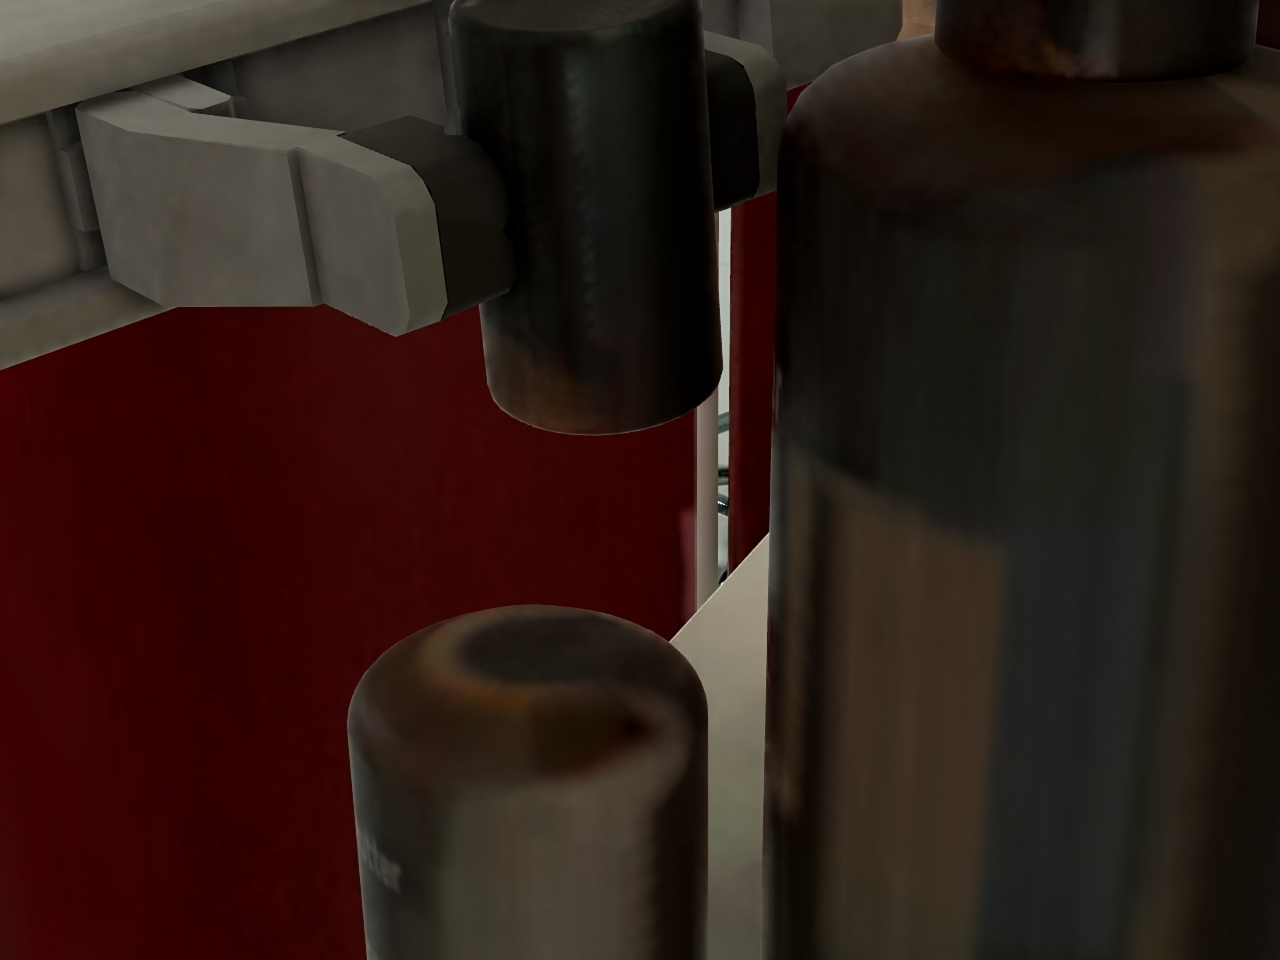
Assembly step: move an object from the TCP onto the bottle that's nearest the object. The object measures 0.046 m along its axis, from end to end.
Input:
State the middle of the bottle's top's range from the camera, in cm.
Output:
25.4 cm
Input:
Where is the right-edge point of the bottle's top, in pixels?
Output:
(642, 645)
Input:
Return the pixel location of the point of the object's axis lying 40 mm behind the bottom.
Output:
(578, 50)
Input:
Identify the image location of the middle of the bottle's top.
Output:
(527, 648)
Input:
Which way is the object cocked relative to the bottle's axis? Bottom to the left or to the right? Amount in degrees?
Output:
right, 4 deg
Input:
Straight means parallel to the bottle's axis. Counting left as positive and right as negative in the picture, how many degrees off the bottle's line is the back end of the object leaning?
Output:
4°
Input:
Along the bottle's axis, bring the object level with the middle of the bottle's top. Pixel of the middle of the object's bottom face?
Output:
(609, 615)
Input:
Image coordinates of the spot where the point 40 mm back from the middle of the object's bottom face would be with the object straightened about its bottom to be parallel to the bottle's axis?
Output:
(601, 37)
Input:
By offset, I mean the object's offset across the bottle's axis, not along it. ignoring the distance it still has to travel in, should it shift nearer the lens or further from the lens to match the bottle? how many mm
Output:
nearer the lens, 8.0 mm
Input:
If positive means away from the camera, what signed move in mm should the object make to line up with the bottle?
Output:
-8.0 mm
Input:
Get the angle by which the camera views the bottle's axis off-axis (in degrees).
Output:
62 deg
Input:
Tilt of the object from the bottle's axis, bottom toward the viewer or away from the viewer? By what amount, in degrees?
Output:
away, 7 deg
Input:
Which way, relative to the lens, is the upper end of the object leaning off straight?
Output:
Toward the lens
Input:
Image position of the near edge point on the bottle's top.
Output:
(526, 704)
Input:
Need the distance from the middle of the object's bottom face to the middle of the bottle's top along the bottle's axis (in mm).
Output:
30.1 mm
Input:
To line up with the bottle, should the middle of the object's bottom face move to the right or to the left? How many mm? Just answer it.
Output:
left, 10.0 mm
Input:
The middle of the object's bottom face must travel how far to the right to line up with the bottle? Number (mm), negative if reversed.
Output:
-10.0
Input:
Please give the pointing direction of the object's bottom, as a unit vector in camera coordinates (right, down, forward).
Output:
[0.06, 0.86, 0.51]
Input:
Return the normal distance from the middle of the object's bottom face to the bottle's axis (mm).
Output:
12.8 mm
